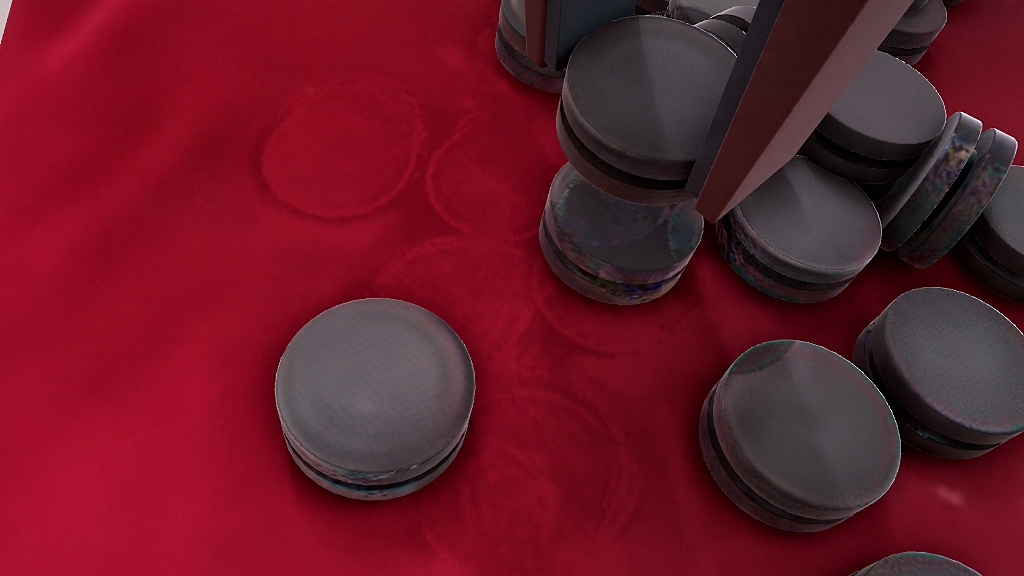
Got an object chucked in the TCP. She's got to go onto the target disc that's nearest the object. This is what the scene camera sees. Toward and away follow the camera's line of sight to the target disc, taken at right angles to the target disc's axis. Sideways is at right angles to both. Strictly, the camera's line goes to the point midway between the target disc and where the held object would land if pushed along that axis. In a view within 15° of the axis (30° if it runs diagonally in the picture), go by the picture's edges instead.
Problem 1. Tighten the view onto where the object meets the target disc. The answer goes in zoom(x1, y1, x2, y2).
zoom(460, 0, 810, 350)
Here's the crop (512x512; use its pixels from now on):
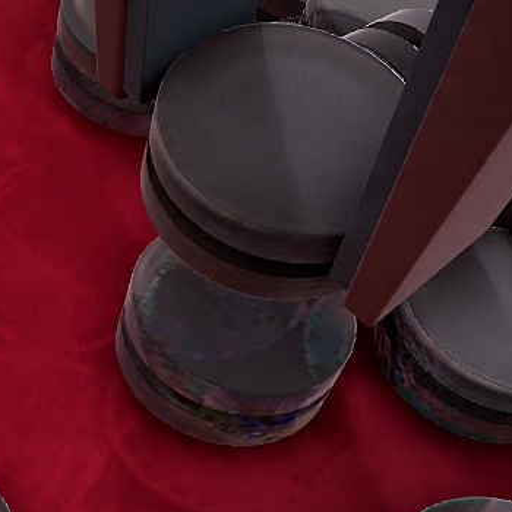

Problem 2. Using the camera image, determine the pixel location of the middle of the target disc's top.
(245, 300)

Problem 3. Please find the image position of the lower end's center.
(268, 193)

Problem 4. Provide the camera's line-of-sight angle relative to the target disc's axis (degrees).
44

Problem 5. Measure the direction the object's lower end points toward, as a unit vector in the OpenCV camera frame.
[-0.09, 0.46, 0.88]

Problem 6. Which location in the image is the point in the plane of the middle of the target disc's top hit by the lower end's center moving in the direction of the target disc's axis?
(227, 296)

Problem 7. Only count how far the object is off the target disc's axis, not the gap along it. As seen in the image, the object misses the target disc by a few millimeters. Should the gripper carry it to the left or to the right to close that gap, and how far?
To the right, 2.6 mm

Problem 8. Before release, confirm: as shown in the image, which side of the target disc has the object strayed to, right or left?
Left

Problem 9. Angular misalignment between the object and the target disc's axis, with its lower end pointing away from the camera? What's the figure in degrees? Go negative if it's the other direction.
8

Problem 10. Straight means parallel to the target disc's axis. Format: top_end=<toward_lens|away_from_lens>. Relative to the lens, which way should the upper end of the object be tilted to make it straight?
top_end=away_from_lens

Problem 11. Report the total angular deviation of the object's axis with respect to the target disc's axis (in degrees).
8
